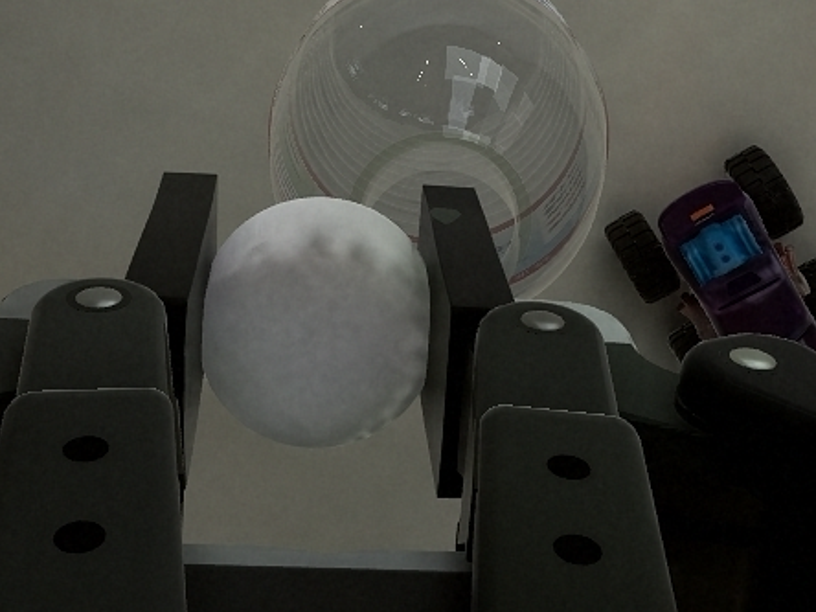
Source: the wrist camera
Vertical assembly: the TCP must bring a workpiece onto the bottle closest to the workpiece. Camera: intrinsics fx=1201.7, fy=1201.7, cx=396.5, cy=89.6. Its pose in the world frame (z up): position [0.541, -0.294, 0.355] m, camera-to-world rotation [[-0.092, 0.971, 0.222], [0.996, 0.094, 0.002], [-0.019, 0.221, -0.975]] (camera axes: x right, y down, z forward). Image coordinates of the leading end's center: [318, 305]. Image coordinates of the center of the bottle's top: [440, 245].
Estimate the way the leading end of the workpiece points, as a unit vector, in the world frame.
[0.00, -0.08, -1.00]
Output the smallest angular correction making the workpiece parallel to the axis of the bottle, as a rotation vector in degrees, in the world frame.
[5, 0, 0]
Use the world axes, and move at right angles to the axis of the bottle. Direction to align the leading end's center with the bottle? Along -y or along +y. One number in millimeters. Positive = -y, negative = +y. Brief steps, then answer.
Move right ≈ 15.3 mm, along [-0.01, 1.00, 0.00]
Move farther from the camera ≈ -1.2 mm, along [1.00, 0.01, 0.00]
y: 15.3 × 1.0 + -1.2 × 0.01 = 15.3 mm
So: -15.3
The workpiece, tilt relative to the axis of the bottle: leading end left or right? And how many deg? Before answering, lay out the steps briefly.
Leading end at [318, 305]
10 mm back along its center line: [318, 339]
If it were straight, that would be at [311, 339]
The difference has a component of 7.0 px right
At about 8.65 px/mm, that's 7.0 / 8.65 = 0.8 mm
Its tail end leans asin(0.8 / 10) = 5° that way, so its leading end points left
So: 5° left
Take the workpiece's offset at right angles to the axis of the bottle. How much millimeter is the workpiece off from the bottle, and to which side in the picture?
15.3 mm to the left
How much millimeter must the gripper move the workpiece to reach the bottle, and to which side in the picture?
15.3 mm to the right
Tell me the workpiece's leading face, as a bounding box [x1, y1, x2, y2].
[203, 196, 432, 409]
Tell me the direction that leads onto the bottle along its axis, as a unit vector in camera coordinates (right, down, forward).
[0.02, -0.22, 0.98]
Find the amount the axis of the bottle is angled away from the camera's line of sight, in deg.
20
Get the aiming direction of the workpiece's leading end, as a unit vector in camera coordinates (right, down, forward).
[-0.06, -0.22, 0.97]
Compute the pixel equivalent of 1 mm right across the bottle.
7.1
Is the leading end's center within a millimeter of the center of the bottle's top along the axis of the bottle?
no
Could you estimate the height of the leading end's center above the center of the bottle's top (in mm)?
21.7
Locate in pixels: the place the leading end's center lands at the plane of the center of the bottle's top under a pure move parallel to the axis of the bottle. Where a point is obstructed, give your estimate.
[331, 244]
